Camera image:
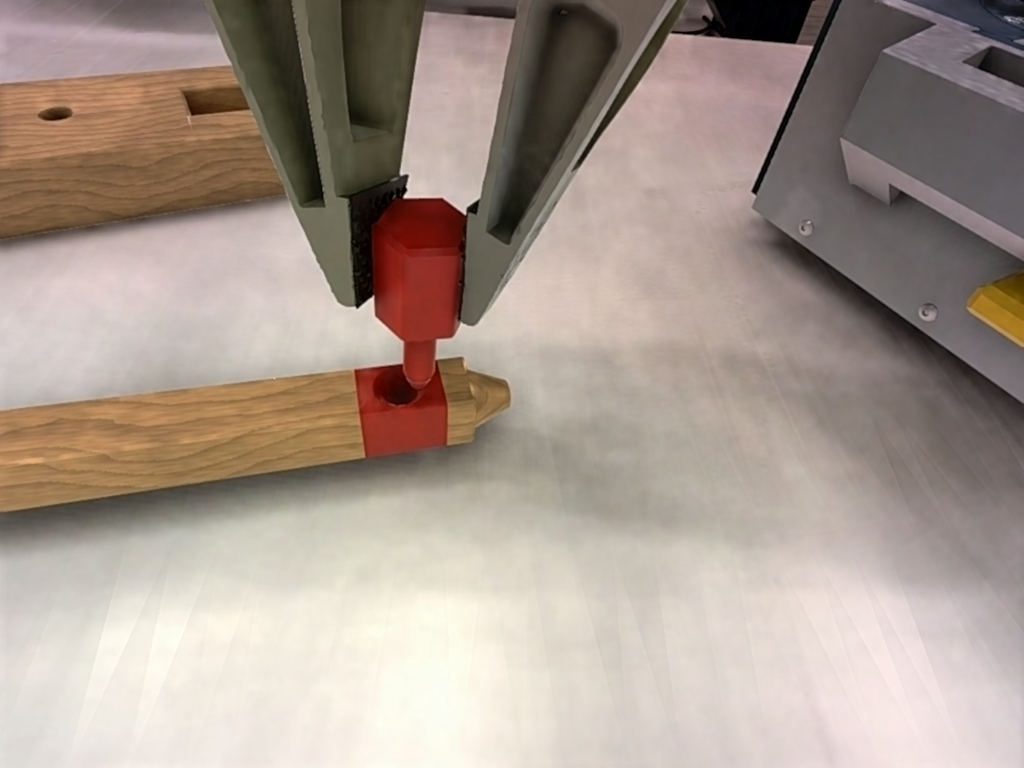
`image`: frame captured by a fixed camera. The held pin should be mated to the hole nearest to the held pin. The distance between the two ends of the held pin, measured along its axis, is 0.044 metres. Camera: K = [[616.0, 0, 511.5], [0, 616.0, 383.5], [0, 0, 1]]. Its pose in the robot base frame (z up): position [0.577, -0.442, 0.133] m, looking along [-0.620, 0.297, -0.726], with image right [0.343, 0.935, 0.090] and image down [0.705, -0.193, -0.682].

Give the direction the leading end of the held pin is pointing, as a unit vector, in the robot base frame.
[-0.05, -0.04, -1.00]
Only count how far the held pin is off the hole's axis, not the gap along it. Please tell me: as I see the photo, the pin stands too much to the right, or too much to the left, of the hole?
Too much to the right
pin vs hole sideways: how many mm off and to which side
4.2 mm, right
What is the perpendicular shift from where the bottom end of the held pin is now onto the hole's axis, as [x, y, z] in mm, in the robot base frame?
[-3.7, -3.5, 0.0]
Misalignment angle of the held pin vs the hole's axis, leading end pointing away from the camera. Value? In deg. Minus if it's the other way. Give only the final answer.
+2
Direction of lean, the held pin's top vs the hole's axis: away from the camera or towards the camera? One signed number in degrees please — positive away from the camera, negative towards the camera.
-2
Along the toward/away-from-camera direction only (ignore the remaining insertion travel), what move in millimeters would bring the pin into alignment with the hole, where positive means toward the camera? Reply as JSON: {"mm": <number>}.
{"mm": -3.0}
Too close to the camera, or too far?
Too close.
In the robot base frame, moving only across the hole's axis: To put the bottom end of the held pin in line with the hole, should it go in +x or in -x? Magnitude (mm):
-x, 3.7 mm
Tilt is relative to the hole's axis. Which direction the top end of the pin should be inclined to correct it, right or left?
It should be inclined to the left.
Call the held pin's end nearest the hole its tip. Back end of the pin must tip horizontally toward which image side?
Left
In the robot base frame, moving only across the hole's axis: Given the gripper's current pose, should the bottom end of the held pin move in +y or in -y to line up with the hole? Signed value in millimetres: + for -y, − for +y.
+3.5
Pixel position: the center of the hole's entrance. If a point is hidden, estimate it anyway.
[399, 385]
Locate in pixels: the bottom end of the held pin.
[418, 384]
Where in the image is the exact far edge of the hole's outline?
[399, 368]
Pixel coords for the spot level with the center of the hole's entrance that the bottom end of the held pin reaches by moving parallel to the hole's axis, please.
[418, 394]
